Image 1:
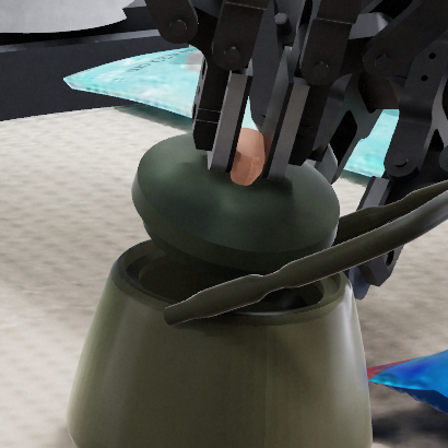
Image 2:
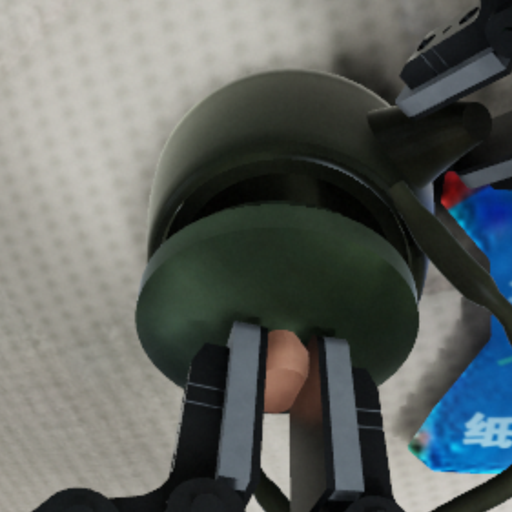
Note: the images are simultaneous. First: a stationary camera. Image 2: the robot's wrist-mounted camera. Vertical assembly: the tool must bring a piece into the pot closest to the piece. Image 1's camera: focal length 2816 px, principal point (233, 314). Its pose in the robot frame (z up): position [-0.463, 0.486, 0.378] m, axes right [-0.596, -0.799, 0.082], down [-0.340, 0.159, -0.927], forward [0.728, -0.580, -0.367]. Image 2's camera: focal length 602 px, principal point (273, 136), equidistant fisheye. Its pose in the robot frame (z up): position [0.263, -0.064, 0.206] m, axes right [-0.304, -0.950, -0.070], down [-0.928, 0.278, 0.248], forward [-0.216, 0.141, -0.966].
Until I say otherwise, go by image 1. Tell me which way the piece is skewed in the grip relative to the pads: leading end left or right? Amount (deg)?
0°
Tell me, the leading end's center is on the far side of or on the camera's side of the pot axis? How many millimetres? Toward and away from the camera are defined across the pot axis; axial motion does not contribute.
Far side, 3.6 mm
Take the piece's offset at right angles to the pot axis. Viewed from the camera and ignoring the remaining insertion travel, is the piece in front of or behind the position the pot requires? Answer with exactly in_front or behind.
behind
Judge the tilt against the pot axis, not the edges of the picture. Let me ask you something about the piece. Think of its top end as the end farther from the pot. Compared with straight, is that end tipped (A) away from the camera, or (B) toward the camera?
B
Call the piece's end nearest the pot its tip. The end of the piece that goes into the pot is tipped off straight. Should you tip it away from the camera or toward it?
toward
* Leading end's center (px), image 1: (229, 229)
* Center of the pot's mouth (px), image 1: (232, 271)
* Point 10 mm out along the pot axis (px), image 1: (235, 242)
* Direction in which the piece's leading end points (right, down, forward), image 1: [-0.21, 0.79, 0.57]
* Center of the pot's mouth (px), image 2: (284, 281)
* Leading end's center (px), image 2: (277, 291)
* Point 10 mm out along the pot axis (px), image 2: (282, 300)
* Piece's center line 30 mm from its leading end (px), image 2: (275, 389)
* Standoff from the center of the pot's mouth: 12.9 mm
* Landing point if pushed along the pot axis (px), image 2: (280, 268)
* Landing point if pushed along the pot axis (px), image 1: (225, 267)
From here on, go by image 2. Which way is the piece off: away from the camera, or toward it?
toward
